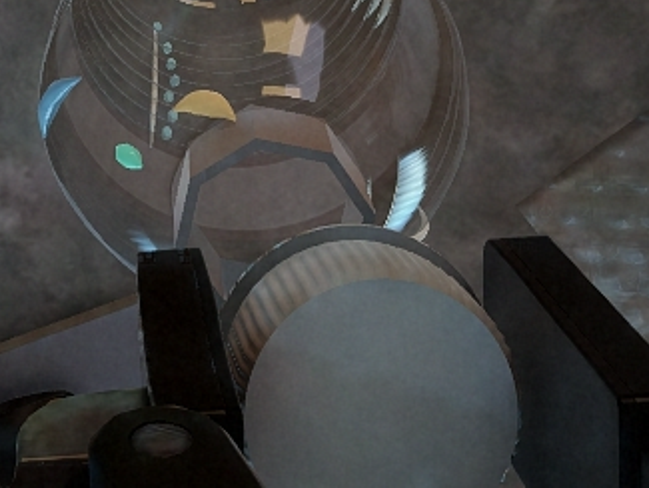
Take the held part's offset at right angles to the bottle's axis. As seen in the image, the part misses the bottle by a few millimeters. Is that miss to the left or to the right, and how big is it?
To the right, 5.4 mm
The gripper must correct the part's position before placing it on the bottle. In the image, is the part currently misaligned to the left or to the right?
To the right
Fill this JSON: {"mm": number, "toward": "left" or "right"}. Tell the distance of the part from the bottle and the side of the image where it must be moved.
{"mm": 5.4, "toward": "left"}
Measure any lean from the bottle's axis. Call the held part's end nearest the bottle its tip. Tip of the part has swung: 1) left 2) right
1
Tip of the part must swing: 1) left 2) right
2
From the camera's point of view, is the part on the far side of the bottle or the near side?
The far side
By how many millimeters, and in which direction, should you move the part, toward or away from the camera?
6.2 mm toward the camera
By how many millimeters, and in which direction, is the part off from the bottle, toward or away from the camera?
6.2 mm away from the camera
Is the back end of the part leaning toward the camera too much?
Yes
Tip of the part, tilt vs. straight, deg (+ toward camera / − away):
-11°
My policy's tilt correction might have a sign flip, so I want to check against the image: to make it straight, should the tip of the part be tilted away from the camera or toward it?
The tip should be tilted toward the camera.
